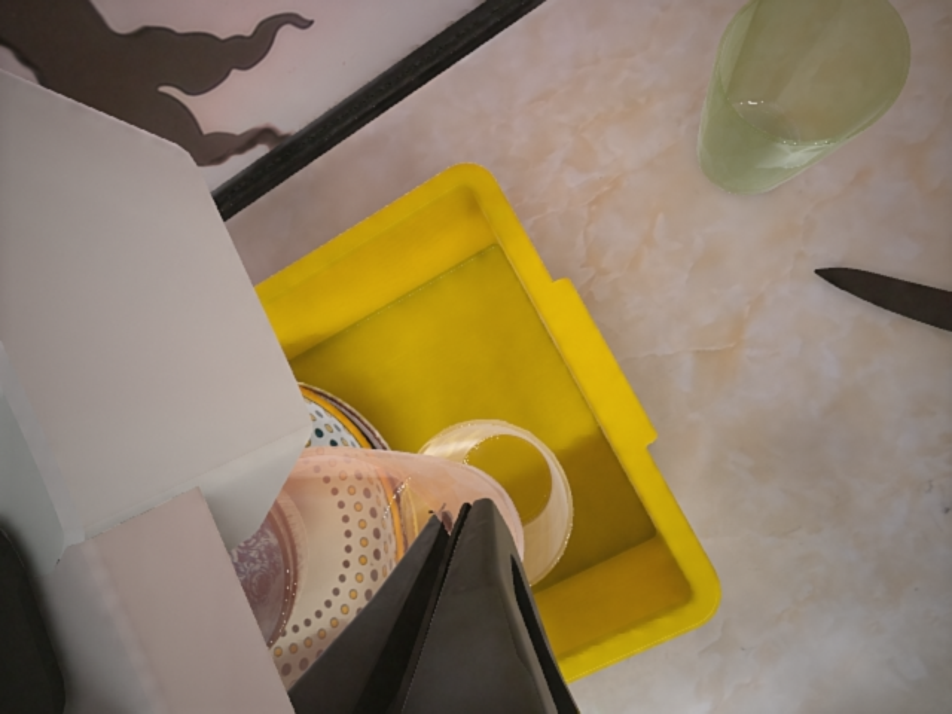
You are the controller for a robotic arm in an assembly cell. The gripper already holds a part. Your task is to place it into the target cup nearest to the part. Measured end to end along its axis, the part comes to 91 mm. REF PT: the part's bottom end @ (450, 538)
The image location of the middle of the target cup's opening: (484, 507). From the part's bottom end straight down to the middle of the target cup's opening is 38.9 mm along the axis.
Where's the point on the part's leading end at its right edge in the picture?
(524, 544)

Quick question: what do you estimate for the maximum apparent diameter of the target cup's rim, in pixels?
171 px

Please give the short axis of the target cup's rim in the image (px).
161 px

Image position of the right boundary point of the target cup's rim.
(568, 510)

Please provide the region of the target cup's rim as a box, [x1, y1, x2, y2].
[404, 424, 567, 593]

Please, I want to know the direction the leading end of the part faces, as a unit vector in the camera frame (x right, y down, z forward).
[0.31, 0.11, 0.95]

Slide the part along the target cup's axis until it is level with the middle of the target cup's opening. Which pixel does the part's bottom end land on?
(468, 517)

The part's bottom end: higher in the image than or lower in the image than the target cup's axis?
Lower

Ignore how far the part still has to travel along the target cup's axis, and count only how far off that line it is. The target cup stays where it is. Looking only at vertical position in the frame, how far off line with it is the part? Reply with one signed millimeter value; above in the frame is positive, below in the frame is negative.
-4.9 mm

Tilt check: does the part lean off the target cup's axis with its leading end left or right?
Right

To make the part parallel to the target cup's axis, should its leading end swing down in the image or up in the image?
Up
